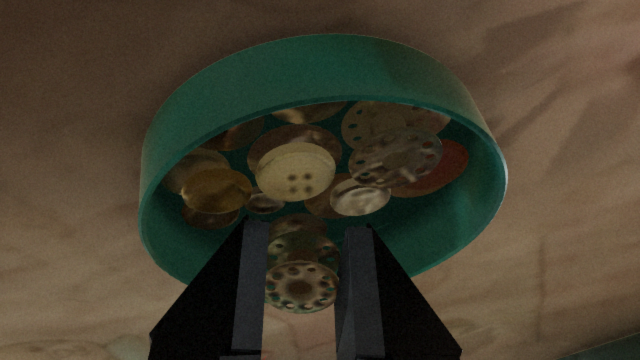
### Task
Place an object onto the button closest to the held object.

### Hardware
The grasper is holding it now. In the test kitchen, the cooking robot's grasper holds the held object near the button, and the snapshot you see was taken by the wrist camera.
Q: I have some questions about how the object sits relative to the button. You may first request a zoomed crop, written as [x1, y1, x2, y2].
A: [250, 180, 380, 310]
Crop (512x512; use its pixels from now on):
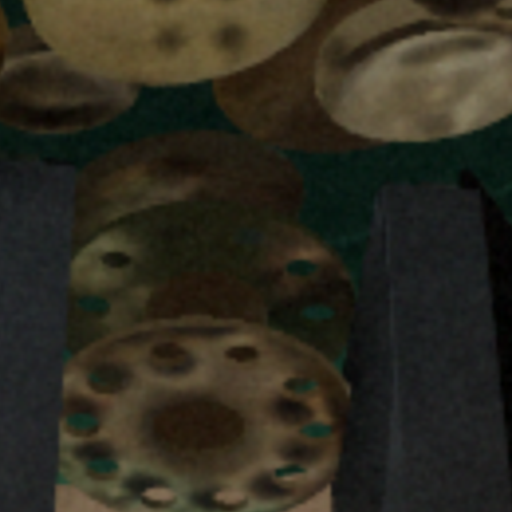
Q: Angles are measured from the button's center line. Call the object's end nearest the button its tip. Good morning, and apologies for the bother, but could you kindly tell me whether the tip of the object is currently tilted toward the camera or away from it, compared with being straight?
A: Away
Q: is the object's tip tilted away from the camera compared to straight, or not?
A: yes
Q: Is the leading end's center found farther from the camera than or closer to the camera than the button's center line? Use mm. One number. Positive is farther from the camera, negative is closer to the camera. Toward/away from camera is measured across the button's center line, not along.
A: -1.8
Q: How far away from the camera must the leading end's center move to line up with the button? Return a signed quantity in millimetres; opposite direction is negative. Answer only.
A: 1.8
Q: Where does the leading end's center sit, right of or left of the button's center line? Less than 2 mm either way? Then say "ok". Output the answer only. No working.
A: ok
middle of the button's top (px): (183, 222)
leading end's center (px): (206, 303)
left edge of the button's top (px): (58, 241)
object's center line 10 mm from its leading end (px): (205, 415)
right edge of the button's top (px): (308, 202)
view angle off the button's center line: 59 degrees
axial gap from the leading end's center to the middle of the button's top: 7.9 mm
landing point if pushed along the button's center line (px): (191, 207)
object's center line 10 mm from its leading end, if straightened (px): (225, 433)
